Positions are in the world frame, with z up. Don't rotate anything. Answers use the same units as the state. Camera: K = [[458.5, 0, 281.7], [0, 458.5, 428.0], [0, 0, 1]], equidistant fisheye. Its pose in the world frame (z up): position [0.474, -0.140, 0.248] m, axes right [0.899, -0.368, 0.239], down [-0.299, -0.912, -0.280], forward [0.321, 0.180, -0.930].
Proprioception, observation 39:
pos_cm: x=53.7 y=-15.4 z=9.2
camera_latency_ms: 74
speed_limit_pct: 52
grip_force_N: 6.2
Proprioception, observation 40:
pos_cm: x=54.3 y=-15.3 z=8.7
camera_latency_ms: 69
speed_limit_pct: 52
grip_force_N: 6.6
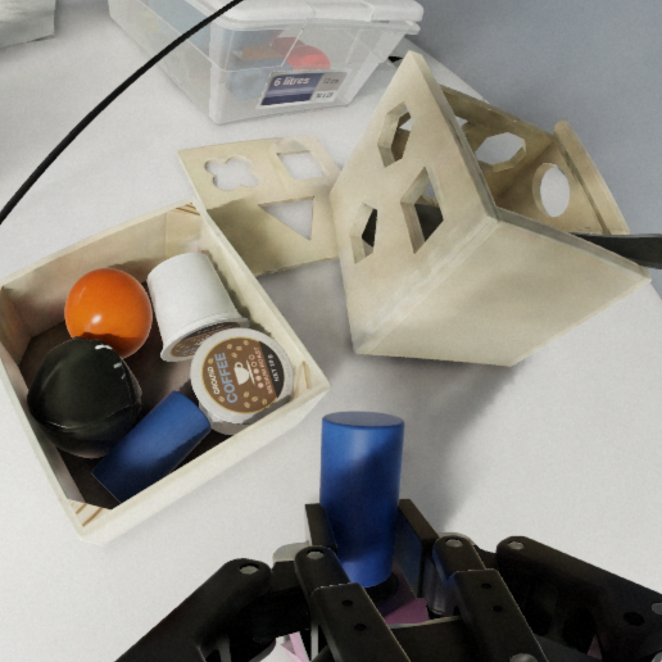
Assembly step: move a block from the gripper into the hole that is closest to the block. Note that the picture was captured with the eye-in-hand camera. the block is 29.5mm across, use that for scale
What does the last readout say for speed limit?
52%
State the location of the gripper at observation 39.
x=53.7 y=-15.4 z=9.2
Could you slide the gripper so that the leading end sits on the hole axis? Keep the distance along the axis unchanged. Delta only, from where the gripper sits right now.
x=-0.1 y=-0.1 z=0.1
